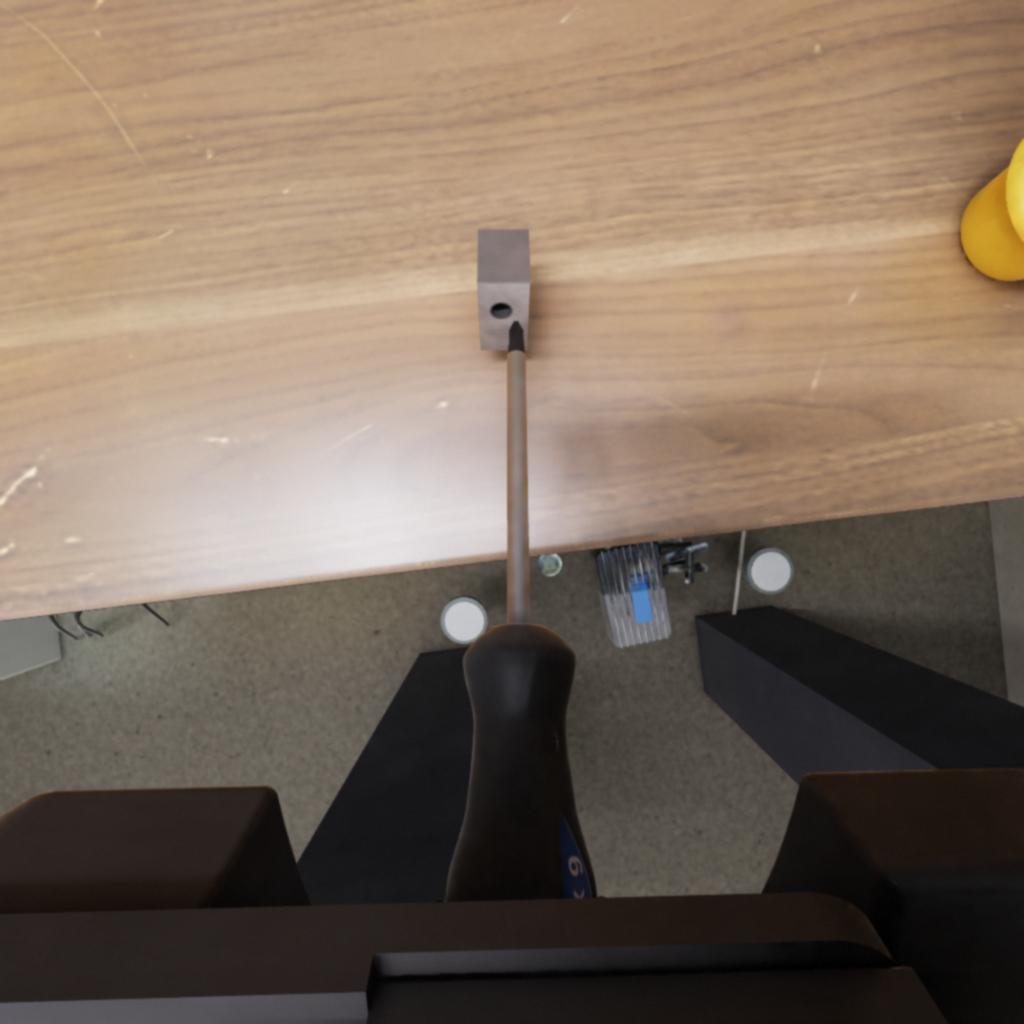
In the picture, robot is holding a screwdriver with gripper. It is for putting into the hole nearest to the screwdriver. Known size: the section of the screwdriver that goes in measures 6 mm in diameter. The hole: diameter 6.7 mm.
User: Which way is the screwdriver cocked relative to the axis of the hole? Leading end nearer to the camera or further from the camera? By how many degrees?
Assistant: Nearer, 1°

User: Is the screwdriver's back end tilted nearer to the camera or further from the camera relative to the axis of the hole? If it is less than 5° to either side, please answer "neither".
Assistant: neither

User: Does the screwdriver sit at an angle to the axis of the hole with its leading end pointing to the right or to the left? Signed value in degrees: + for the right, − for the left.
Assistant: 1

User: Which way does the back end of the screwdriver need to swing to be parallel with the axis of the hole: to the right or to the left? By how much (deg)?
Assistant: Right, 1°

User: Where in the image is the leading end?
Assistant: (516, 322)

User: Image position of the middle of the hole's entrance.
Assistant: (501, 310)

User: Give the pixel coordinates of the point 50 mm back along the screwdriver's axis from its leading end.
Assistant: (516, 455)

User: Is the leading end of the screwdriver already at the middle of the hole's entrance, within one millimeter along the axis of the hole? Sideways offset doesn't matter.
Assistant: No

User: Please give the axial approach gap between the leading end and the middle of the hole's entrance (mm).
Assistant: 5.2 mm

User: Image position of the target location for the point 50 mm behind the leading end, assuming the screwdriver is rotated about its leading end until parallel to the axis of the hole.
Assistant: (518, 453)
